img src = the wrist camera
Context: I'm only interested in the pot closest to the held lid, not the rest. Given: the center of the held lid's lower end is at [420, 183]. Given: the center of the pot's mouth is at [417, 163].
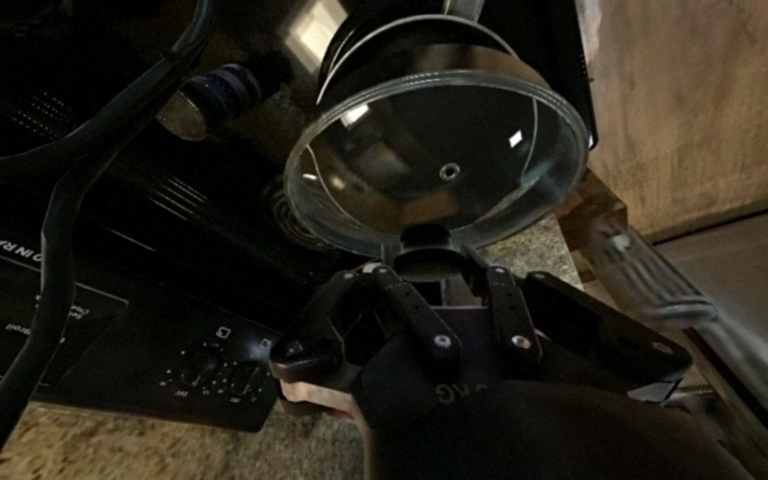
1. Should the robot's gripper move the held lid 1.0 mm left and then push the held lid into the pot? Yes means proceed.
No. Swing the held lid's rear end 19° toward the camera, pivoting on its leading end. Then make that move, and slide it straight in.

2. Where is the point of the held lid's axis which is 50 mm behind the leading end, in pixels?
[424, 235]

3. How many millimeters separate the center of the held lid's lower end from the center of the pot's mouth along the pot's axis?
36.5 mm

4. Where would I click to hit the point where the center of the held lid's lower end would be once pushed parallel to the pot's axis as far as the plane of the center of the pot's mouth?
[418, 163]

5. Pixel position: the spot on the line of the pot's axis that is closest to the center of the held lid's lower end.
[418, 183]

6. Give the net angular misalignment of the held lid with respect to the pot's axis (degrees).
19°
